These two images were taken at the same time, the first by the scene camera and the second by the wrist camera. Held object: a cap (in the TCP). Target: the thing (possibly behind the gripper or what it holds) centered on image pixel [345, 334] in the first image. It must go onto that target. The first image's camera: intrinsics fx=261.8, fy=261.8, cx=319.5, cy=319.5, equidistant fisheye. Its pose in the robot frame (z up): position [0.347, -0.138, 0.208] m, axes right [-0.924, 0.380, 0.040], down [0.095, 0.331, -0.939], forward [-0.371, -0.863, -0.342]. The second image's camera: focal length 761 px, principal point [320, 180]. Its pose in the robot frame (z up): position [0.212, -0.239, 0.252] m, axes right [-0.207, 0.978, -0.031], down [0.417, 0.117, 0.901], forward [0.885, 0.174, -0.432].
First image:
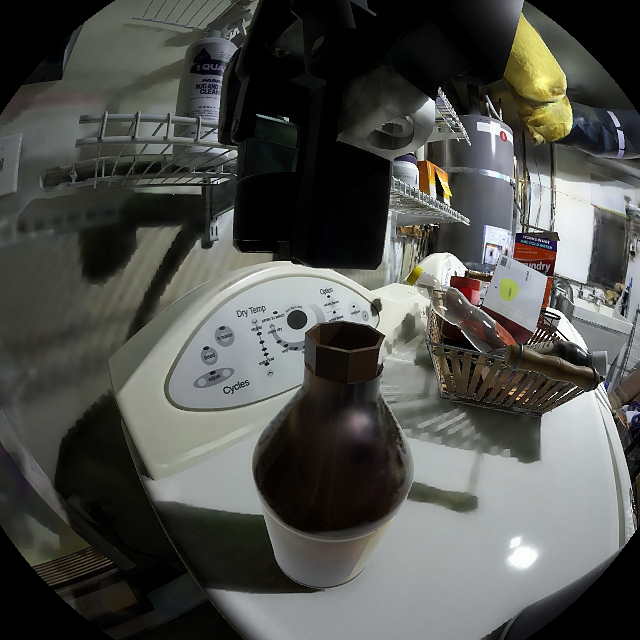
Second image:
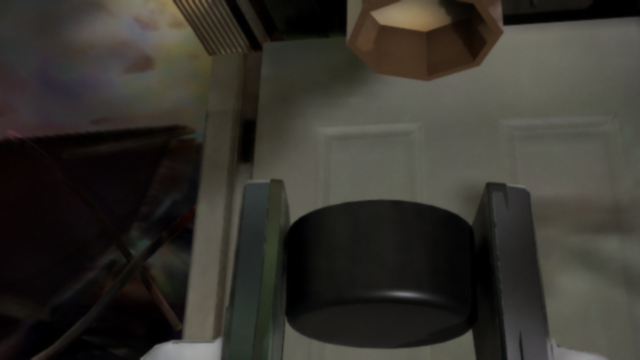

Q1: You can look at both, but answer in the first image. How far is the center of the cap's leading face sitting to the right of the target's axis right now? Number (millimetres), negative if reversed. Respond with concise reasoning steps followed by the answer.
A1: Leading end at [291, 239], target at [345, 334]
Gap along the axis ≈ 28.6 mm
Pushed straight on, it lands at [290, 337]
Its miss has a component of 55.9 px to the left
Scale that way ≈ 3.3 px/mm
Offset = 55.9 / 3.3 = 16.9 mm
=> -16.9

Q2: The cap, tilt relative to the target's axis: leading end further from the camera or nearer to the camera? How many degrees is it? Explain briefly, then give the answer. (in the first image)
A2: If it were straight, the cap would be seen about 88° from end-on
It's seen about 88° from end-on
Its tail end leans 88 - 88 = 0°
=> 0°

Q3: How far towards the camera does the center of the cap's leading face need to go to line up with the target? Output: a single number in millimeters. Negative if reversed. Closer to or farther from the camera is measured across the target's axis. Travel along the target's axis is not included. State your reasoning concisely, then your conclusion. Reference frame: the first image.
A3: The first image: leading end at [291, 239], target at [345, 334]
The second image: leading end at [379, 236], target at [423, 38]
Let g be the gap along the axis, d the offset away from the first image's camera, and s the offset to the right in the first image
s ≈ -16.9 mm
In the first image it looks 23.9 mm out along the axis: 0.92 g + 0.38 d + 0.04 s = 23.9
In the second image it looks 32.1 mm out along the axis: 0.81 g - 0.4 d - 0.43 s = 32.1
Solving: g = 28.5 mm, d = -4.4 mm
=> -4.4
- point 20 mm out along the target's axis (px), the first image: [350, 270]
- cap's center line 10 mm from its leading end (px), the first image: [292, 202]
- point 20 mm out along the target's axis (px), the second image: [427, 146]
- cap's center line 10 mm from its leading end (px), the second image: [380, 294]
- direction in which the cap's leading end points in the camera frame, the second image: [0.03, -0.90, 0.44]
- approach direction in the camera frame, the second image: [0.03, -0.90, 0.43]
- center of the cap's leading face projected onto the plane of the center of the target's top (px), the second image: [379, 91]
